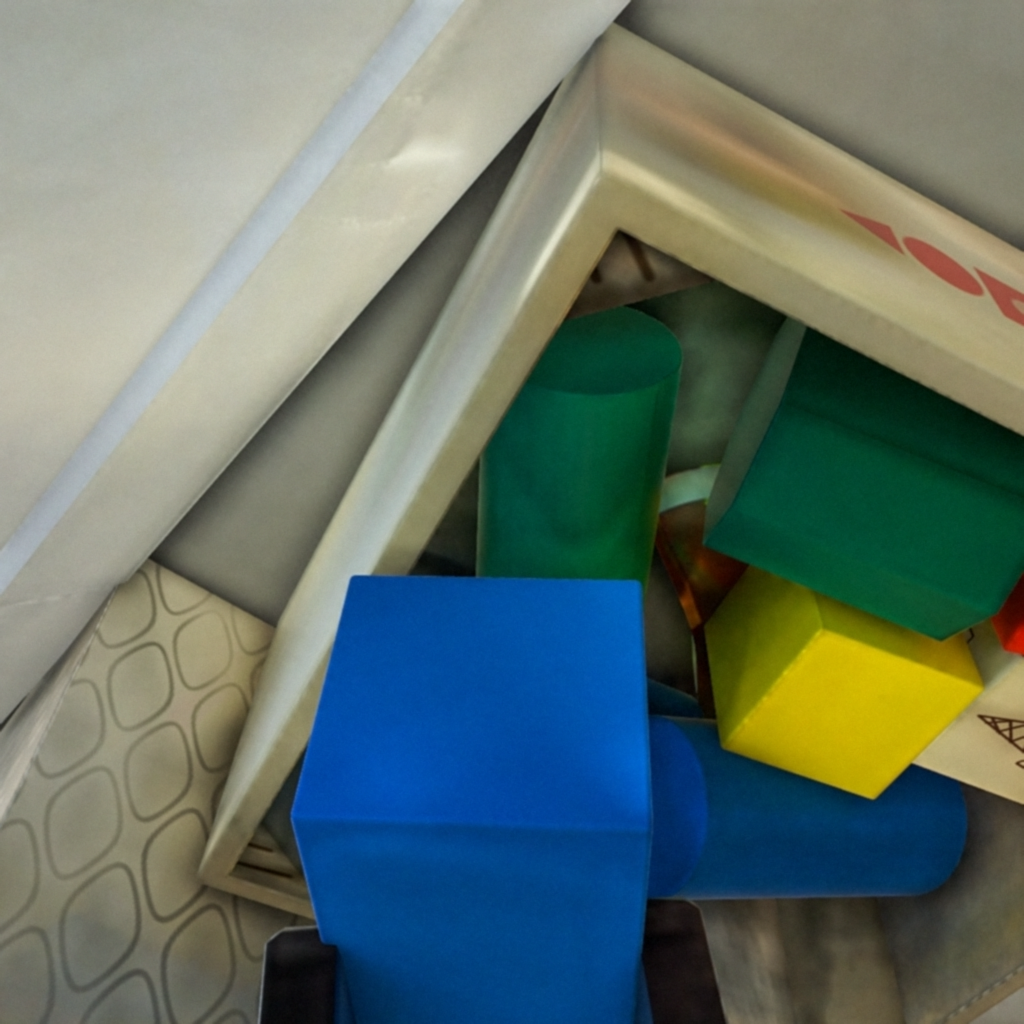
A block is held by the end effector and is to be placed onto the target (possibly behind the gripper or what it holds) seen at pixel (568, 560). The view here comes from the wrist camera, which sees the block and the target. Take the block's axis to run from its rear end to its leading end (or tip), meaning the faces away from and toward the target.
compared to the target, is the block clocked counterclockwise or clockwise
counterclockwise

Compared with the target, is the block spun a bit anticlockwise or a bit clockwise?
anticlockwise

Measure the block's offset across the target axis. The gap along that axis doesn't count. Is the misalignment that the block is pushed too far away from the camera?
No

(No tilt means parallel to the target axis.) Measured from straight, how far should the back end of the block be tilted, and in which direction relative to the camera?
2°, toward the camera

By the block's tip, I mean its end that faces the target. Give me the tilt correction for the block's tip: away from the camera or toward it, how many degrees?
Away from the camera, 2°

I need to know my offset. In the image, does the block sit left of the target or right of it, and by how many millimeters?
Left of it, 7.6 mm

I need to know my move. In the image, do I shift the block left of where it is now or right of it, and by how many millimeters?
Right of it, 7.6 mm
